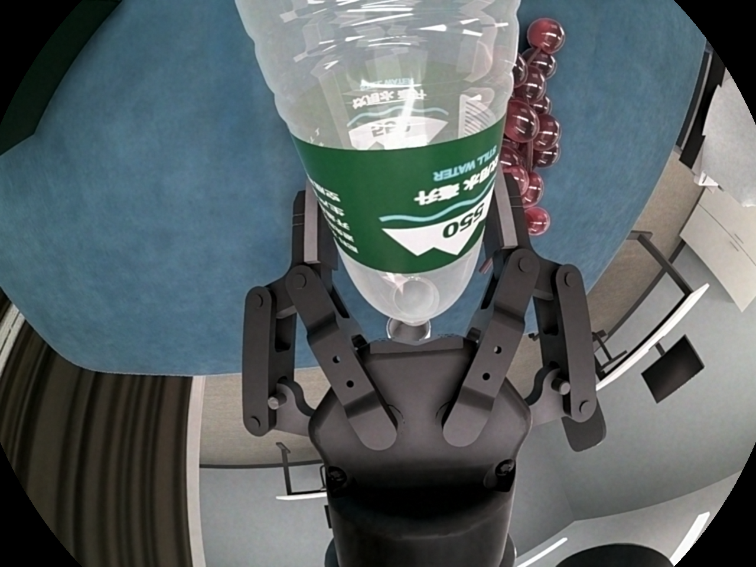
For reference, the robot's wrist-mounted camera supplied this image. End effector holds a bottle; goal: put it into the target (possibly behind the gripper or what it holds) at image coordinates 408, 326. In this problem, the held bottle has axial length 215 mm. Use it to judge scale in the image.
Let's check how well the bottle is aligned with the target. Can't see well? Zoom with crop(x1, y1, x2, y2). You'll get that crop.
crop(270, 180, 480, 390)
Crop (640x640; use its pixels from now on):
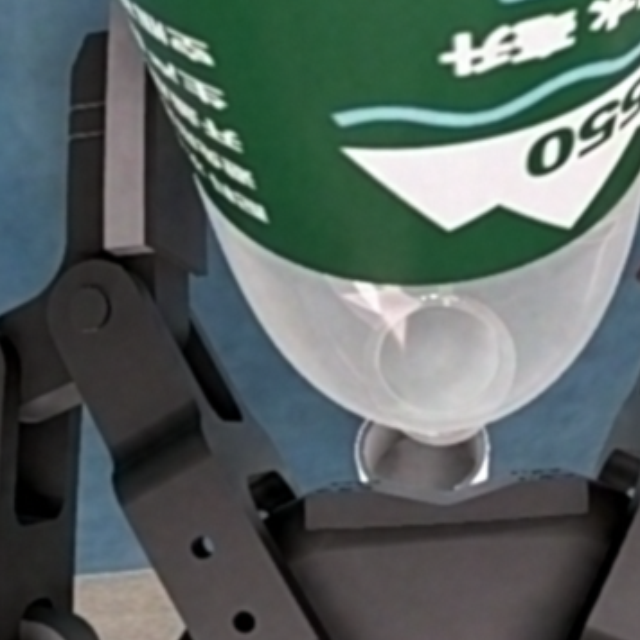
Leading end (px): (441, 392)
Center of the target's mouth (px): (421, 446)
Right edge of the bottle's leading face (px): (496, 387)
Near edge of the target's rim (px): (424, 497)
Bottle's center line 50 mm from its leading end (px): (433, 282)
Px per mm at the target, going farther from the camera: 3.5
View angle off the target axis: 32.3°
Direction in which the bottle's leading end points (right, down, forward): [0.14, 0.48, 0.87]
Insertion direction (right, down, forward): [0.14, 0.65, 0.74]
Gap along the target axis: 10.6 mm
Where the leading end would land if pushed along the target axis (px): (442, 418)
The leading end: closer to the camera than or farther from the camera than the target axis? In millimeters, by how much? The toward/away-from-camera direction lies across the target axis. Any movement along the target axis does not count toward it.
Farther, 7.8 mm
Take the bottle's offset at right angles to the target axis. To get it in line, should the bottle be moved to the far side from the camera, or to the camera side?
To the camera side, 7.8 mm.
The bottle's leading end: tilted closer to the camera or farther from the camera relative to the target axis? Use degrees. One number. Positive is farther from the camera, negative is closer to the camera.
12.5
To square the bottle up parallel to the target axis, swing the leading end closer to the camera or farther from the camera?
Closer
